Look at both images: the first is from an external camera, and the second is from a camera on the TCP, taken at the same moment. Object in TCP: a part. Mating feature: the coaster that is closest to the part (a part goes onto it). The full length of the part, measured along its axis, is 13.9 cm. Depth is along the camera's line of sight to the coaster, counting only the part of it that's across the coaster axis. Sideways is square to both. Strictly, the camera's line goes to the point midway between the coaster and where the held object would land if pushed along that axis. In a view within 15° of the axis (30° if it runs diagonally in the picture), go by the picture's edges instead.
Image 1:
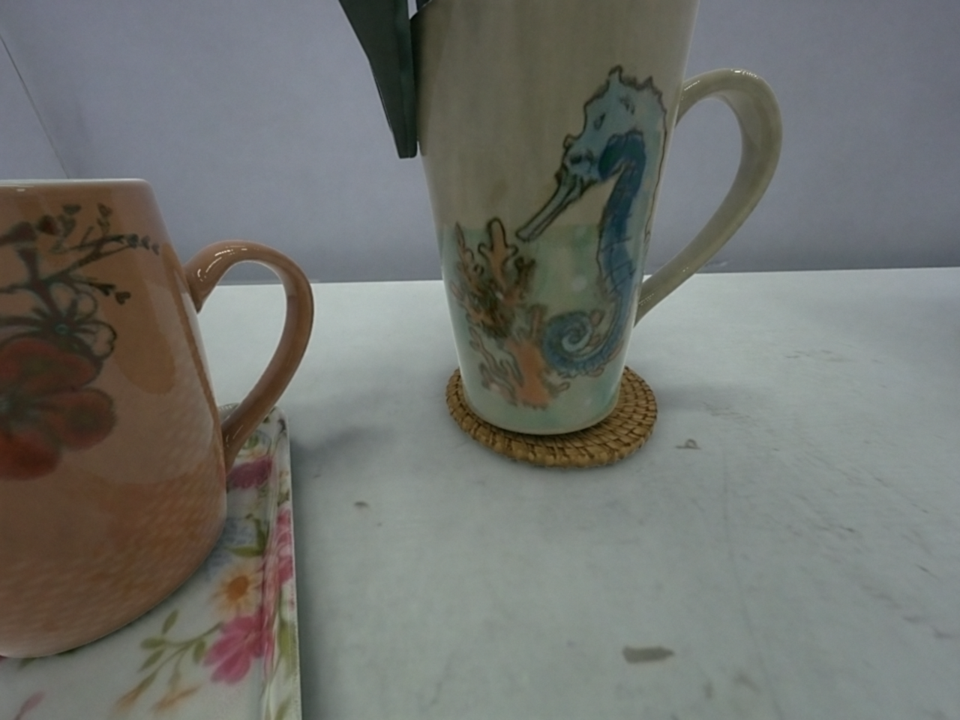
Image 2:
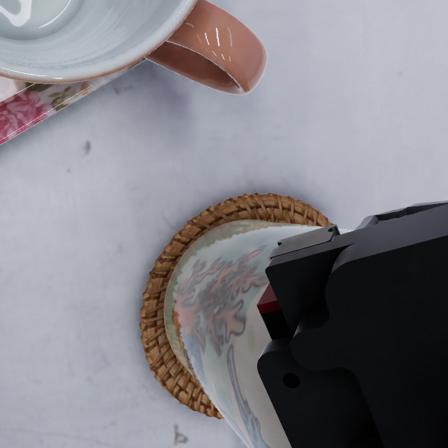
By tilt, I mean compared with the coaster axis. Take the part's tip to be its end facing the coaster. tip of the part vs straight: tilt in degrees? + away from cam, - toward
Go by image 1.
-2°

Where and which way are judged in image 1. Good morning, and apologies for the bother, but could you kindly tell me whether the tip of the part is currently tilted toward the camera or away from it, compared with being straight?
Toward

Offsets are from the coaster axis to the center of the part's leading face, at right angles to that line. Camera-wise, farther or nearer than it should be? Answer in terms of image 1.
Nearer

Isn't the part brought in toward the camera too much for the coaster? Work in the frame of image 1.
Yes

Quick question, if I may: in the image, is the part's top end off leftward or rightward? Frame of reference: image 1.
It is off 4° leftward.

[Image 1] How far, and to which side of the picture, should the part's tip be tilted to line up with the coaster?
4° to the left

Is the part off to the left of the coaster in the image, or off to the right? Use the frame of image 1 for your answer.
It's off to the left.
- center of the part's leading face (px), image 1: (538, 388)
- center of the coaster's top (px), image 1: (550, 385)
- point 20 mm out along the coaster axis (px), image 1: (553, 351)
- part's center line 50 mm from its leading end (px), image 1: (539, 292)
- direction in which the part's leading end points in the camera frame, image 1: [0.07, 0.90, 0.44]
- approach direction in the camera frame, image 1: [0.00, 0.88, 0.47]
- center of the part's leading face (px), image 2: (243, 303)
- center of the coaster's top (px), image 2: (258, 314)
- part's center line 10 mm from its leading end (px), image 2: (253, 308)
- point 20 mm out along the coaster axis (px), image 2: (277, 329)
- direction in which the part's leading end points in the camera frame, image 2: [-0.39, -0.10, 0.91]
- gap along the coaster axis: 3 mm
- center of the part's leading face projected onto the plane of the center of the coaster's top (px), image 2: (240, 301)
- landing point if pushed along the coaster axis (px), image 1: (538, 393)
